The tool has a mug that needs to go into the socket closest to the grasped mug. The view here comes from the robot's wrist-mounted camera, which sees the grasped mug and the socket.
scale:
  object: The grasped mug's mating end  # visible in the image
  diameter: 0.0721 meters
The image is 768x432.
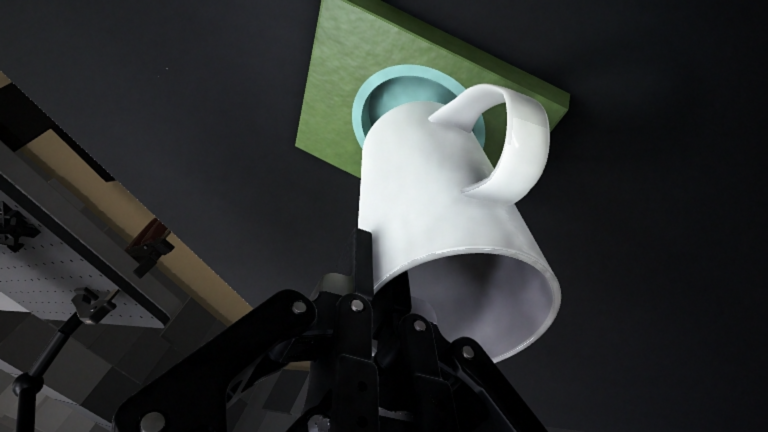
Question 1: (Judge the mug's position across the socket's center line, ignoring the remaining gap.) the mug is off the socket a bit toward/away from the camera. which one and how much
away, 1.3 mm
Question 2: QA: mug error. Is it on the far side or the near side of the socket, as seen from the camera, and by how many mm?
Far side, 1.3 mm
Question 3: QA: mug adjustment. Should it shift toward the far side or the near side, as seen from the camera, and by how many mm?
Near side, 1.3 mm
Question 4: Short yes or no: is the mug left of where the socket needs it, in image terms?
No
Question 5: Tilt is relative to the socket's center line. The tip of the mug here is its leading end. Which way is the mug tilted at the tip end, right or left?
Left
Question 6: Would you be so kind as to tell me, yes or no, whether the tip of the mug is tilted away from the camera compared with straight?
Yes
